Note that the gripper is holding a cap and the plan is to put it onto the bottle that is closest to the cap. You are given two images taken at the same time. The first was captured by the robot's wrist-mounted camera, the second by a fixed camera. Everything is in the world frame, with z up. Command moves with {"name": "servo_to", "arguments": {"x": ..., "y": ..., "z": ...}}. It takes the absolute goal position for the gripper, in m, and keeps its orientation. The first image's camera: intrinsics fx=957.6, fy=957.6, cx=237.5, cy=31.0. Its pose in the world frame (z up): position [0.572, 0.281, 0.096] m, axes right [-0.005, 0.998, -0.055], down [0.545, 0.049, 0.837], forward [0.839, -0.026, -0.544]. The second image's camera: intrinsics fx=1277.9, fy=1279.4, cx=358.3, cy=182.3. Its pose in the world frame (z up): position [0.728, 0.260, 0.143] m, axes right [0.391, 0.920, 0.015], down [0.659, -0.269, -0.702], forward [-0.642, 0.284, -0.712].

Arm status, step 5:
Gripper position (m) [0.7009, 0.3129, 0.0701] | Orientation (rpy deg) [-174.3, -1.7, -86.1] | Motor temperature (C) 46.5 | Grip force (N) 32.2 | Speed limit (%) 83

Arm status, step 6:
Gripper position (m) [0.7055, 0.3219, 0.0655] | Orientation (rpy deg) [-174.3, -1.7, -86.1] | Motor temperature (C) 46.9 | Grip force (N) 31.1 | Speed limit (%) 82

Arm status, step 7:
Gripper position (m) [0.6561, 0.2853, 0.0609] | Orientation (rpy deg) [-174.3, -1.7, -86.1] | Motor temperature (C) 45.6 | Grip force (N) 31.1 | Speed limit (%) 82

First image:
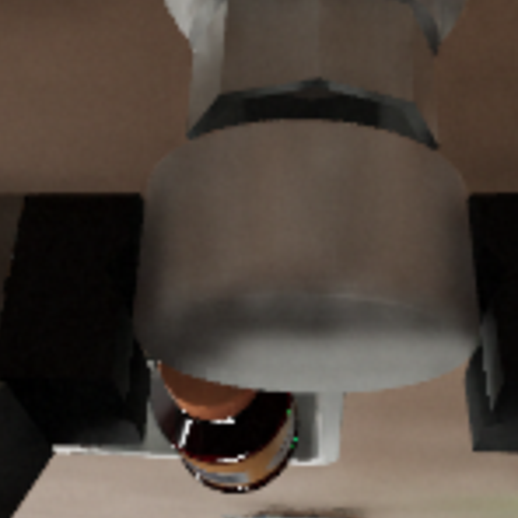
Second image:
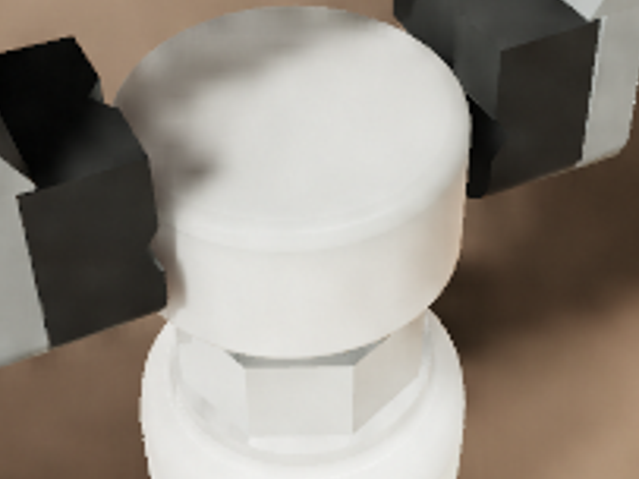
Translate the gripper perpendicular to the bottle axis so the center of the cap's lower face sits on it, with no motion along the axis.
{"name": "servo_to", "arguments": {"x": 0.6558, "y": 0.2858, "z": 0.0609}}
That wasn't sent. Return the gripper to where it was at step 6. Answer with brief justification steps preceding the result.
Now at [0.6561, 0.2853, 0.0609]
Move by [0.0494, 0.0366, 0.0046]
x: 0.6561 + 0.0494 = 0.7055
y: 0.2853 + 0.0366 = 0.3219
z: 0.0609 + 0.0046 = 0.0655
Answer: {"name": "servo_to", "arguments": {"x": 0.7055, "y": 0.3219, "z": 0.0655}}
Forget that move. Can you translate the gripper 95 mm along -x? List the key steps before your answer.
Now at [0.6561, 0.2853, 0.0609]
Move by [-0.0950, 0.0000, 0.0000]
x: 0.6561 - 0.0950 = 0.5611
y: 0.2853 + 0.0000 = 0.2853
z: 0.0609 + 0.0000 = 0.0609
Answer: {"name": "servo_to", "arguments": {"x": 0.5611, "y": 0.2853, "z": 0.0609}}
